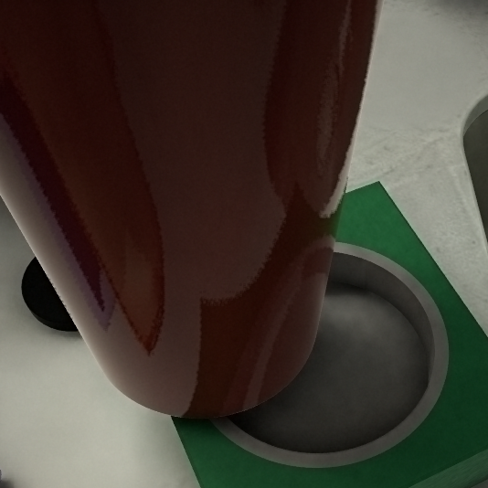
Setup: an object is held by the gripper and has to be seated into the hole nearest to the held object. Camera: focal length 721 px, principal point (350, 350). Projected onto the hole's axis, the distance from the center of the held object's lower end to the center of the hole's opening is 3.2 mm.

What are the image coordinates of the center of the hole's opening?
(318, 344)
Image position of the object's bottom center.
(206, 320)
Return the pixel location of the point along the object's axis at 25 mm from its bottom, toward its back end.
(198, 271)
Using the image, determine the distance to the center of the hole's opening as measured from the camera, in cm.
22.5 cm
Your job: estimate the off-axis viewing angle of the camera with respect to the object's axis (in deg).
34
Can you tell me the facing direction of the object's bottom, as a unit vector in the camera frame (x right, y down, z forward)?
[-0.08, 0.52, 0.85]
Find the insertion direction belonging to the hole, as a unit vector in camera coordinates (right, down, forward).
[-0.03, 0.50, 0.87]
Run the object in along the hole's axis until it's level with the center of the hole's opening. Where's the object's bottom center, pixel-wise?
(208, 326)
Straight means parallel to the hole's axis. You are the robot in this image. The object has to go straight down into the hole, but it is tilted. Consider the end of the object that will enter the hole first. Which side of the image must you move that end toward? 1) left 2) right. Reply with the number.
2
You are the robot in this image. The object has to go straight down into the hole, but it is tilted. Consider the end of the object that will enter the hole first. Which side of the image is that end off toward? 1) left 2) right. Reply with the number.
1
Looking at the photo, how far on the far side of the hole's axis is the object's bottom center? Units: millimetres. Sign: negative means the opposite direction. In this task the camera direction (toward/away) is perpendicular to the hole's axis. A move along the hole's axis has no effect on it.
+12.4
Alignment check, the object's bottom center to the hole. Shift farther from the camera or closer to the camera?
closer
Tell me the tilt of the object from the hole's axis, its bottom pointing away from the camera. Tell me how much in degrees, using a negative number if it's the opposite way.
-1
